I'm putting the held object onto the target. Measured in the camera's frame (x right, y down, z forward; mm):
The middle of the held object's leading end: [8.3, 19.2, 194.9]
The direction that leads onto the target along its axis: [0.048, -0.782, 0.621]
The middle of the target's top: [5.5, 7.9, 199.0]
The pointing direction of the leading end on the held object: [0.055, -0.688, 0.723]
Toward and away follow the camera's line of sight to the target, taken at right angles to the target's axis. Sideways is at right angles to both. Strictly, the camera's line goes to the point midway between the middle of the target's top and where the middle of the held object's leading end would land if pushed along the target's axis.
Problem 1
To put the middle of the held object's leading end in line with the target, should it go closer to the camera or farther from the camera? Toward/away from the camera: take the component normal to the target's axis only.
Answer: closer
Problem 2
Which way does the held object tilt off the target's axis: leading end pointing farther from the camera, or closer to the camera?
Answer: farther
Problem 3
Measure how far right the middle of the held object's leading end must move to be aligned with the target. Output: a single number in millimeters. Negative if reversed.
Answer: -3.3
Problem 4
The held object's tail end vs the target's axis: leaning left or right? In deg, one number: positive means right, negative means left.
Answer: 0
